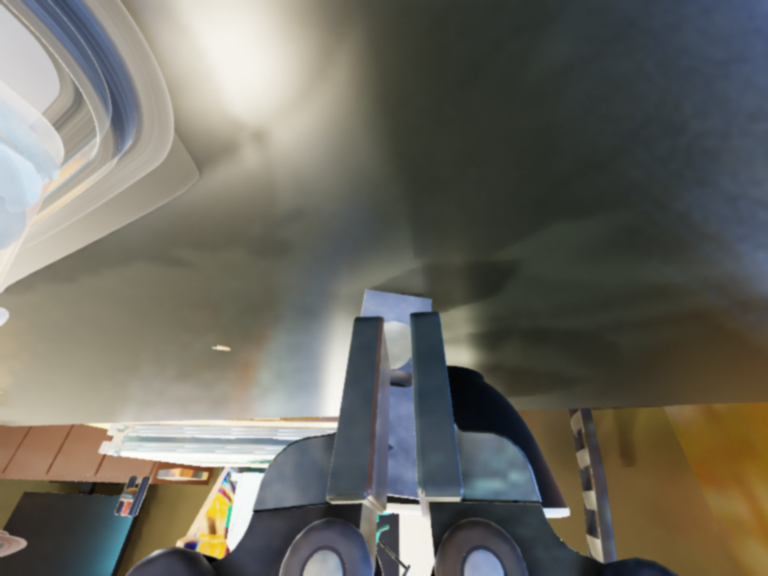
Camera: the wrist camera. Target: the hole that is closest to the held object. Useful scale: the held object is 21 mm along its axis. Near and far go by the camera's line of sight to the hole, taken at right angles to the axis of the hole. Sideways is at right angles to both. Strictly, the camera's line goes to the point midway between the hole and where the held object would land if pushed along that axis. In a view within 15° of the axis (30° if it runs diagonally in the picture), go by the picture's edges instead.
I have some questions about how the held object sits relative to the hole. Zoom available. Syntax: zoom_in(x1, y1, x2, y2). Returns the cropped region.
zoom_in(330, 310, 430, 410)
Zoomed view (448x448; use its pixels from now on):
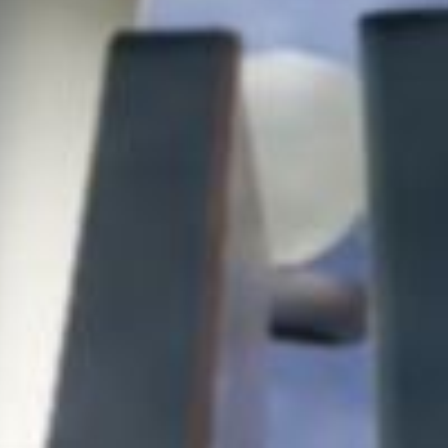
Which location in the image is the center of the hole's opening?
(277, 302)
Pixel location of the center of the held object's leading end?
(267, 260)
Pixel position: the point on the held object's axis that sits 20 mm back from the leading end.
(289, 64)
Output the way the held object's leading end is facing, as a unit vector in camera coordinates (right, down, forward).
[-0.04, 0.70, 0.72]
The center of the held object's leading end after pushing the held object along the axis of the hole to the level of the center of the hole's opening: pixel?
(254, 298)
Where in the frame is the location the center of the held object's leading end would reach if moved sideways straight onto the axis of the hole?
(292, 264)
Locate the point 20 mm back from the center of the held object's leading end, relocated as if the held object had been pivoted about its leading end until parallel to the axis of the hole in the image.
(312, 128)
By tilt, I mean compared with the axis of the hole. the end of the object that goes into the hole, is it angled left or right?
right
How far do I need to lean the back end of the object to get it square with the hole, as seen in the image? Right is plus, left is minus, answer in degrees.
7°
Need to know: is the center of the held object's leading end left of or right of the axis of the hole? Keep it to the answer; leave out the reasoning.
Left
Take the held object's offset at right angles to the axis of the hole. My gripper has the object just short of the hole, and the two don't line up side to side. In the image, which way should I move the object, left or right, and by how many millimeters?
Right, 1.5 mm
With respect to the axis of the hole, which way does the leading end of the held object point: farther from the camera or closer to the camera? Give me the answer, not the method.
Closer
